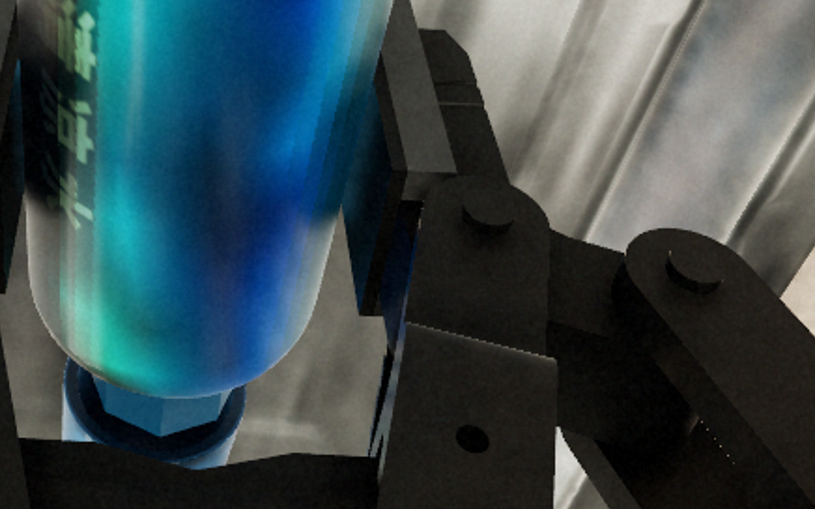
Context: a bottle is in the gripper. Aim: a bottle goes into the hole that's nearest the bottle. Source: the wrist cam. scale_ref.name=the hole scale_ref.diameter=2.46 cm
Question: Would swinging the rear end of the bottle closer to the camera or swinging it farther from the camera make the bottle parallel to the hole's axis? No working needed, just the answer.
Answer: Farther
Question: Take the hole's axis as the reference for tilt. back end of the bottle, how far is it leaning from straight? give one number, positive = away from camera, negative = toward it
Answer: -7°
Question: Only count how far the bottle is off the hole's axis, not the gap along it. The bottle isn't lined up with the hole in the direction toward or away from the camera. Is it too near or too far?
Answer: Too near
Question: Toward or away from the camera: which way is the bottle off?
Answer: Toward the camera
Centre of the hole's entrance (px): (155, 382)
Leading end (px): (163, 366)
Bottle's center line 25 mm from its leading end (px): (173, 270)
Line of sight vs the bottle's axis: 31 degrees
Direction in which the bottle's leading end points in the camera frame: [-0.05, 0.70, 0.72]
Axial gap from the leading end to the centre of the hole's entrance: 6 mm
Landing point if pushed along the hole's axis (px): (159, 391)
